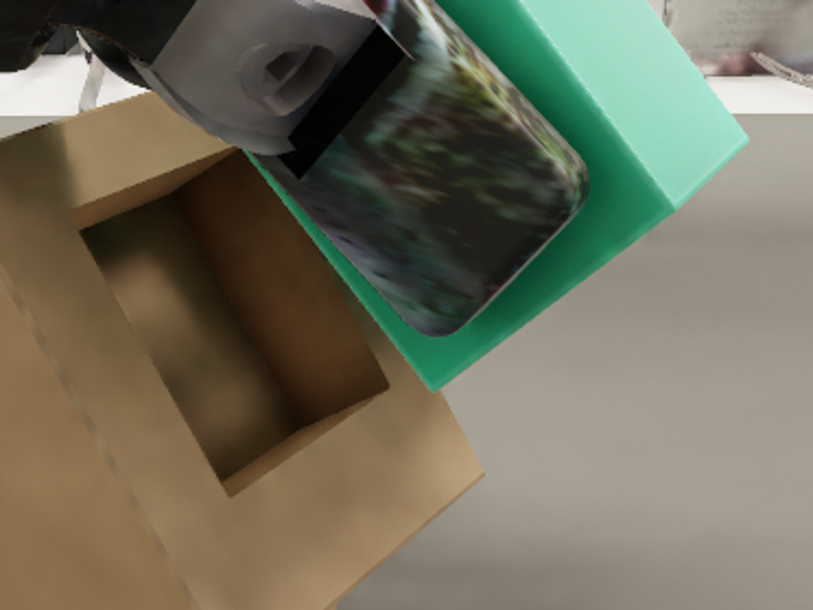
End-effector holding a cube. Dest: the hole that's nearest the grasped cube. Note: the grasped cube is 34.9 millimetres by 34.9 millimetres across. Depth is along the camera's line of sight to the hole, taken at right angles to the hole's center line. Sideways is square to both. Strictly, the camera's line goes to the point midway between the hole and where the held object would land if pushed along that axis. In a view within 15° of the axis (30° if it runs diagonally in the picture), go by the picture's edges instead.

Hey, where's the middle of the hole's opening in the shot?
(243, 307)

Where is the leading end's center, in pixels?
(397, 231)

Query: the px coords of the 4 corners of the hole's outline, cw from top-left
(66, 211), (256, 136), (391, 387), (229, 499)

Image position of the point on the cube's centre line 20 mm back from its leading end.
(518, 127)

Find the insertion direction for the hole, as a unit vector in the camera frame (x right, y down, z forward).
[-0.73, 0.29, 0.62]

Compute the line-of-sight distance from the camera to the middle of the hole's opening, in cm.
18.3 cm

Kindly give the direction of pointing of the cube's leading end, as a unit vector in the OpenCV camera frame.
[-0.68, 0.48, 0.55]

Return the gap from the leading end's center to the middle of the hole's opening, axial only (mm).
14.9

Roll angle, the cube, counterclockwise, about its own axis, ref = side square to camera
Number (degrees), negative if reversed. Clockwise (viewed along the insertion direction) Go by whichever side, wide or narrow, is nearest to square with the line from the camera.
-4

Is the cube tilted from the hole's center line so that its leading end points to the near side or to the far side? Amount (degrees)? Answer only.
7° to the near side

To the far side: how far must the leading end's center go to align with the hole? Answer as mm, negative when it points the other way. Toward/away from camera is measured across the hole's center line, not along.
-14.0

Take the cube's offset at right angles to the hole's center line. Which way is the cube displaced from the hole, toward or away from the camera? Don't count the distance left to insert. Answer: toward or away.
away

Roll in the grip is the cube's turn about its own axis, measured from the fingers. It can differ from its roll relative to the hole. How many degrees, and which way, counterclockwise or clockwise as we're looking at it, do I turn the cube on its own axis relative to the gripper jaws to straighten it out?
2 degrees clockwise

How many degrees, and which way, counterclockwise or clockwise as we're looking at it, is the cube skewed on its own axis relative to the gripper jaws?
2 degrees counterclockwise

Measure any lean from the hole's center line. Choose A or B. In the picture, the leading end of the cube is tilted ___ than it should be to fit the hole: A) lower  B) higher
A

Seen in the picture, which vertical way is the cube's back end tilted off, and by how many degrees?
Up, 10°

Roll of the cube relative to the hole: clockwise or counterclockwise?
counterclockwise

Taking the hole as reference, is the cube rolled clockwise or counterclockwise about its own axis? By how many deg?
2° counterclockwise
